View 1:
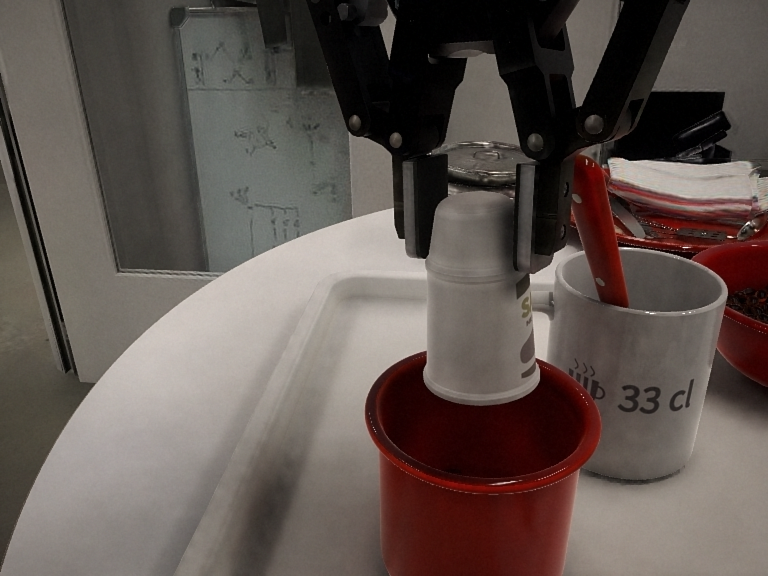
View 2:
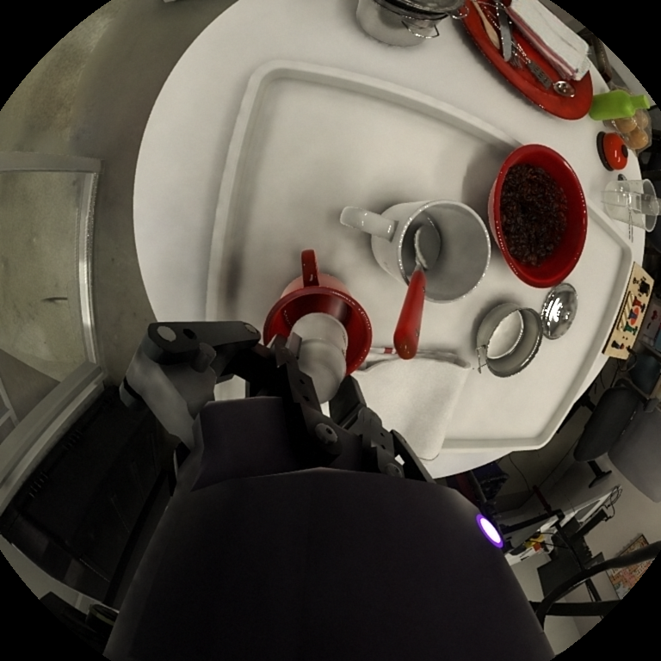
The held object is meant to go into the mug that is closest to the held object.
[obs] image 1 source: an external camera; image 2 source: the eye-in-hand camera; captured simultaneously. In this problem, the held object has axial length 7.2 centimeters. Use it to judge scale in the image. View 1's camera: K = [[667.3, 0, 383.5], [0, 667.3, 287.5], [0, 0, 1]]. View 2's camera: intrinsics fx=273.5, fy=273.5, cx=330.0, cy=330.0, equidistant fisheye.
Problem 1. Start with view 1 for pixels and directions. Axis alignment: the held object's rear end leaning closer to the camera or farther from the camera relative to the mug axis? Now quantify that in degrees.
Farther, 4°
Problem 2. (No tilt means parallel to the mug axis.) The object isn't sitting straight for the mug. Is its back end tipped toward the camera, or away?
Away
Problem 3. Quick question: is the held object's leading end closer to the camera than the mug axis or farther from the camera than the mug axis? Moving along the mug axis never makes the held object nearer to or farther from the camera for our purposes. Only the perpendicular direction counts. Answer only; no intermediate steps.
Farther
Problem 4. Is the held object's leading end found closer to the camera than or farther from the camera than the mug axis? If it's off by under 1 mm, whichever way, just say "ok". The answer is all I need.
Farther
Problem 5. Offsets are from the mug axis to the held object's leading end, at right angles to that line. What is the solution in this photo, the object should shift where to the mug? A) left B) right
B
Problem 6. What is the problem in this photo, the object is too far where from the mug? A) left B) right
A
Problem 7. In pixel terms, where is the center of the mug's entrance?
(481, 405)
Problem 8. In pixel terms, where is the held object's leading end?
(481, 376)
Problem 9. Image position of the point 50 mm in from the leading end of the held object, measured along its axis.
(476, 256)
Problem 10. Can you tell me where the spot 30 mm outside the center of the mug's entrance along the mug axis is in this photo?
(485, 339)
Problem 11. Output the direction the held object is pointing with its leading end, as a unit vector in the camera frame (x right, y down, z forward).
[0.08, 0.93, 0.36]
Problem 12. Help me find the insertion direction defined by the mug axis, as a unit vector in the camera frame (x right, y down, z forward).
[0.02, 0.90, 0.43]
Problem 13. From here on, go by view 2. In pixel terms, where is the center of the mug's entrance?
(317, 340)
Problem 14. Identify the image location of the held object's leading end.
(318, 340)
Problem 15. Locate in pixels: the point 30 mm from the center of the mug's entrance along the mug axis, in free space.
(318, 358)
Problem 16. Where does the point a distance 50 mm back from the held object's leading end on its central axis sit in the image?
(314, 368)
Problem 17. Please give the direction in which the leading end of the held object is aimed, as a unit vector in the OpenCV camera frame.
[0.00, -0.32, 0.95]
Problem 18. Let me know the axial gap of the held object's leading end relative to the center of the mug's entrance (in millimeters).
10.3 mm
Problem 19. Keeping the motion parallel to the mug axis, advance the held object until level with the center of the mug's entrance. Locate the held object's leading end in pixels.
(318, 334)
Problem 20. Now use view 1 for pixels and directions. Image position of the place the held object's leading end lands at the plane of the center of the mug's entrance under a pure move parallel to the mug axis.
(479, 397)
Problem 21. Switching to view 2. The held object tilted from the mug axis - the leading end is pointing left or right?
Right
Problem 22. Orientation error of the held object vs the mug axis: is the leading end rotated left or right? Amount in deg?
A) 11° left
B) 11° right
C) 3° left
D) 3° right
D
